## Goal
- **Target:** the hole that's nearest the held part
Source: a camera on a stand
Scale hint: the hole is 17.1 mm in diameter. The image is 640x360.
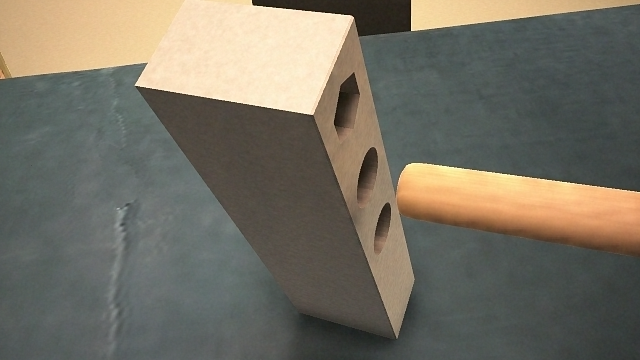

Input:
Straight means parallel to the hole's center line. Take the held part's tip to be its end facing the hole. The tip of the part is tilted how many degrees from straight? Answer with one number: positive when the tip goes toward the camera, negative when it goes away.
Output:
-3°
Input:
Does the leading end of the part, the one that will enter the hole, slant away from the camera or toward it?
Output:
away
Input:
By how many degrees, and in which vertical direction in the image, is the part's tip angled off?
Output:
3° down
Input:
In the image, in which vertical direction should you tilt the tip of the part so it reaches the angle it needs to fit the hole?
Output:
Up
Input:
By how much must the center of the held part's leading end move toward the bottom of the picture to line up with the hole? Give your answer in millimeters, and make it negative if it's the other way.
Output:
-1
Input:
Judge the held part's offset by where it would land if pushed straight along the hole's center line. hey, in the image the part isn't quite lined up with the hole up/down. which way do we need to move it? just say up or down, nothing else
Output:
up
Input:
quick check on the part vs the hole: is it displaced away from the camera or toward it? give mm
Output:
toward the camera, 3 mm
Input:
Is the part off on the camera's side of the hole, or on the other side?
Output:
the camera's side
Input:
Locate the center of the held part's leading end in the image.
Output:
[402, 189]
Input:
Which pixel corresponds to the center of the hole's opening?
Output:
[367, 177]
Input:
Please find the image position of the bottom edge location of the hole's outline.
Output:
[361, 208]
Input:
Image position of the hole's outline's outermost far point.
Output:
[375, 179]
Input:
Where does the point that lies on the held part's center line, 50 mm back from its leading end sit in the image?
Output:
[609, 219]
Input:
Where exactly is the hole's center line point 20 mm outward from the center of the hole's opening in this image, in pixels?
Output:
[439, 191]
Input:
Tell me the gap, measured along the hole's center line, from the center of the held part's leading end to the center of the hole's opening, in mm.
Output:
11 mm
